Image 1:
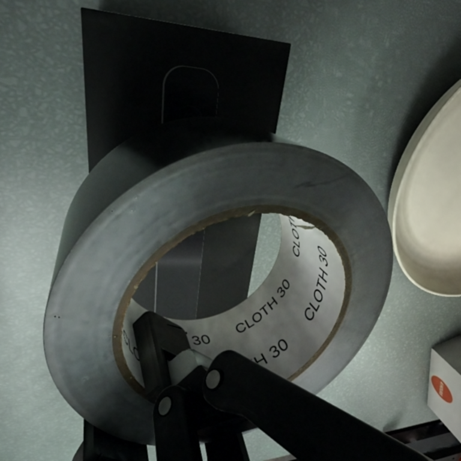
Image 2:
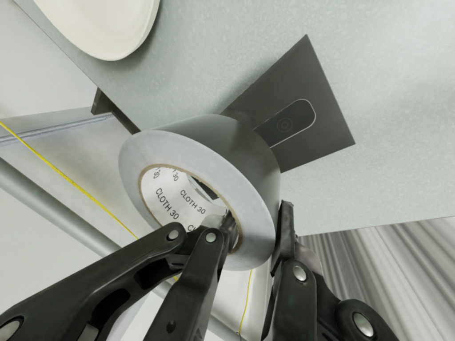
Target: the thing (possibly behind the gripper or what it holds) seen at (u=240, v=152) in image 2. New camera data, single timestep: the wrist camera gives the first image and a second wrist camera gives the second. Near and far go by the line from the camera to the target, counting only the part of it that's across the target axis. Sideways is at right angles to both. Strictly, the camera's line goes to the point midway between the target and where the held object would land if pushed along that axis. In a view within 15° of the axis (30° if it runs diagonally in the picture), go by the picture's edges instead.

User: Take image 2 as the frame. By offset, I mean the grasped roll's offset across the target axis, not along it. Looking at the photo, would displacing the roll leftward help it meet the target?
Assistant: No
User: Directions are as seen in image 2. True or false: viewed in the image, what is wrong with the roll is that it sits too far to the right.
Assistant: False
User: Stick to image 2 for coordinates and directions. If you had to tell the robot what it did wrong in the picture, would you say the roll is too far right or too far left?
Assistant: I'd say it's too far left.
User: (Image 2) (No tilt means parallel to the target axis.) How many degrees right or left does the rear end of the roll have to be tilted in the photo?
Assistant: 3.8° right.
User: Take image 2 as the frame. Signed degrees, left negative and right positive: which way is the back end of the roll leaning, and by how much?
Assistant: -3.8°
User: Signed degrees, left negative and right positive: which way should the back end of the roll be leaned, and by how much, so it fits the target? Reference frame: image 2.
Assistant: +3.8°
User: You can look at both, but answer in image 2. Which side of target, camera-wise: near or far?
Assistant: Far.
